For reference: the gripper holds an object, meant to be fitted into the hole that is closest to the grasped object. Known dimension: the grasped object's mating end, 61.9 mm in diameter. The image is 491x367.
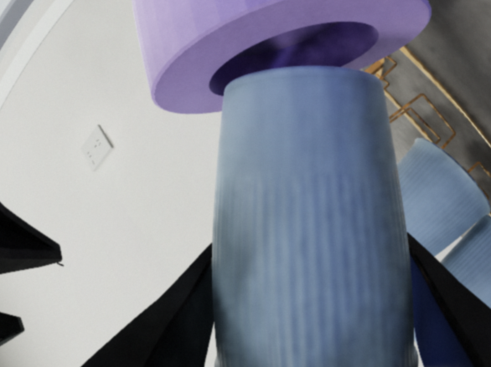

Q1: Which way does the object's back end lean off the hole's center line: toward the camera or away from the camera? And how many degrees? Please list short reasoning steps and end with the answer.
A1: If it were straight, the object would be seen about 77° from end-on
It's seen about 77° from end-on
Its back end leans 77 - 77 = 0°
So: 0°
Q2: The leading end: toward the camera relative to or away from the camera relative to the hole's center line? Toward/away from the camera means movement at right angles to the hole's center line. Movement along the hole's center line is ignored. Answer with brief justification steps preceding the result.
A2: Leading end at [303, 86], hole at [295, 63]
Gap along the axis ≈ 8.1 mm
Pushed straight in, it lands at [296, 66]
Its miss has a component of 3.3 px away from the camera
Scale that way ≈ 0.77 px/mm
Offset = 3.3 / 0.77 = 4.3 mm
So: away
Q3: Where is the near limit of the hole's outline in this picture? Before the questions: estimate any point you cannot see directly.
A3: [284, 32]
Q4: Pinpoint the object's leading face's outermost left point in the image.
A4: [227, 92]
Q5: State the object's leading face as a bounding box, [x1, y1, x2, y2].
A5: [224, 64, 382, 100]
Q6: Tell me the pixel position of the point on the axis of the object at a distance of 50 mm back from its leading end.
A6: [308, 221]
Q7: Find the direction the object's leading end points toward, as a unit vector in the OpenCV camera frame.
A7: [-0.04, -0.99, -0.12]
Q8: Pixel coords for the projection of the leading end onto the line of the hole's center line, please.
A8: [301, 83]
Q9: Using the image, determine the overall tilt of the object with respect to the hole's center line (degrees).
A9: 16°
